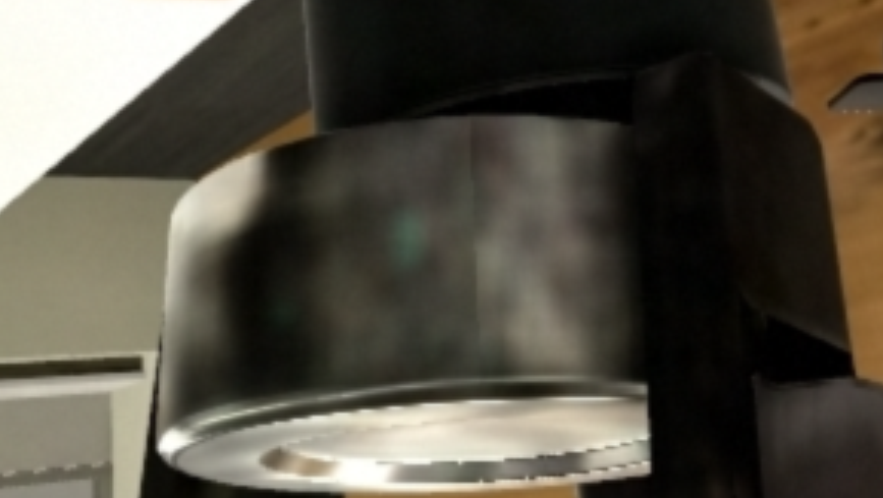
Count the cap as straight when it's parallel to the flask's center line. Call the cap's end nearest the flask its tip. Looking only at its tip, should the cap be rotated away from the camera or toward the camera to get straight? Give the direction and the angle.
Toward the camera, 7°
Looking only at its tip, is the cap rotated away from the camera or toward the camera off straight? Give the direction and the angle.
Away from the camera, 7°
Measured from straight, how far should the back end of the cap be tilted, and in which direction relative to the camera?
7°, away from the camera
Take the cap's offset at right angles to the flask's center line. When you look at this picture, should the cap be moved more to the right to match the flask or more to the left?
right
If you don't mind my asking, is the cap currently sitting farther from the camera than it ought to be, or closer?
closer
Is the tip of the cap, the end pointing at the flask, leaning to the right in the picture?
Yes
